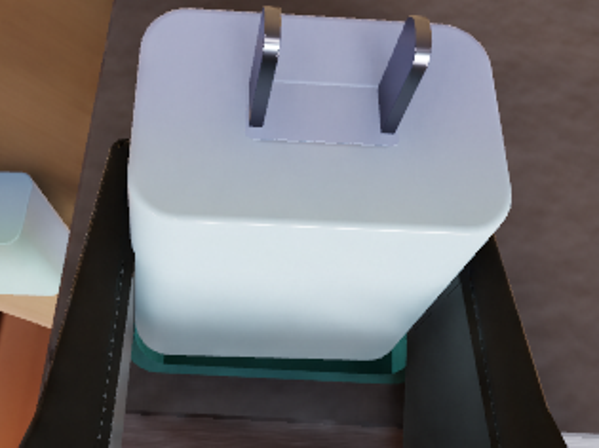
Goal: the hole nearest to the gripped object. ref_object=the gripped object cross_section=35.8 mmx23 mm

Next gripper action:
Tilt the gripped object's tail end 7° left, pivoting on its leading end. Twist it 3° clockwise, as seen from its tail end. Move the gripped object 0.004 m to the far side. Then slide it straight in.
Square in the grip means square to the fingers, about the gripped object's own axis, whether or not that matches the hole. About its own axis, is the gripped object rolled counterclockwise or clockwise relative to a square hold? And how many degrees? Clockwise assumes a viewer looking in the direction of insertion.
Clockwise, 1°
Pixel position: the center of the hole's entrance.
(278, 268)
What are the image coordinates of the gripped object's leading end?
(268, 271)
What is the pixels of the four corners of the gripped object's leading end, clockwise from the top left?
(146, 188), (388, 199), (401, 362), (132, 354)
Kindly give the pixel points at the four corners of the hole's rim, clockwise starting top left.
(153, 174), (412, 185), (420, 376), (127, 362)
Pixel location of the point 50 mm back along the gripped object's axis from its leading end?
(325, 101)
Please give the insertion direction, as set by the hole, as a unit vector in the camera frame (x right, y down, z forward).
[0.01, 0.59, 0.81]
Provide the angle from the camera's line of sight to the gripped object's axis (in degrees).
19°
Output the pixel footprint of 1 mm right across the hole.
6.6
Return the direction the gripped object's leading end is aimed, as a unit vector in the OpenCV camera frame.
[-0.11, 0.58, 0.81]
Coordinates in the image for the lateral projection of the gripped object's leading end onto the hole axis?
(277, 245)
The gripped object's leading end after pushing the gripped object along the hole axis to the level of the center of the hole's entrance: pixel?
(269, 294)
